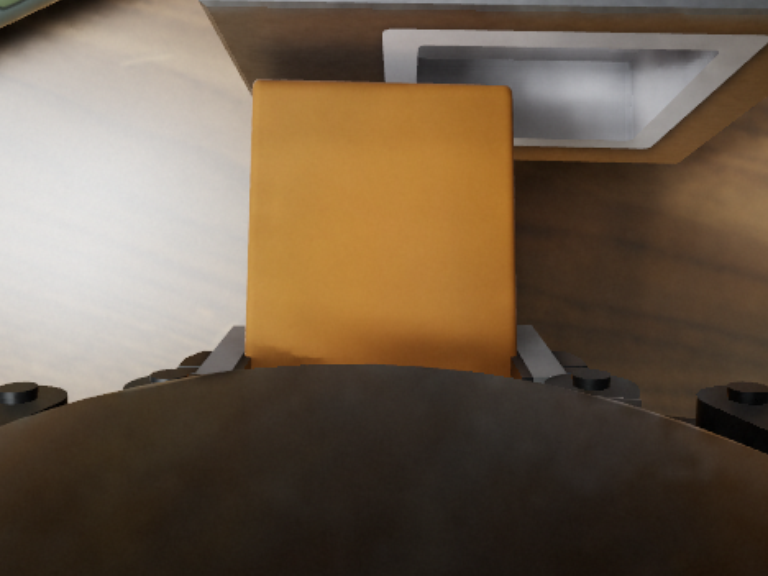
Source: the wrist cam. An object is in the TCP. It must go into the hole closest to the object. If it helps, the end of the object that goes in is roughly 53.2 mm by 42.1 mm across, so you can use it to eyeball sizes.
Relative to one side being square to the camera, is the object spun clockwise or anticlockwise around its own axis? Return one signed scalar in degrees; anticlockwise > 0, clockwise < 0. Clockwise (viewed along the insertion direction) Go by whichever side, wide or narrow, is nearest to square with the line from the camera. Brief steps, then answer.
Across its leading end, its midline runs from [272, 120] to [495, 126]
Square to the camera, that would run from [272, 119] to [495, 126]
So it's rolled about 1° anticlockwise
Final answer: 1
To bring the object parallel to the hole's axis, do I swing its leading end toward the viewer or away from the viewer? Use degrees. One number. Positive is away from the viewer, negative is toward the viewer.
-1
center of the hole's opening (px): [541, 100]
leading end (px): [383, 123]
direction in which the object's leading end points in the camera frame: [0.04, -0.99, 0.16]
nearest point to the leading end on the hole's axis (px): [541, 124]
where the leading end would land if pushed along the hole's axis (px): [384, 99]
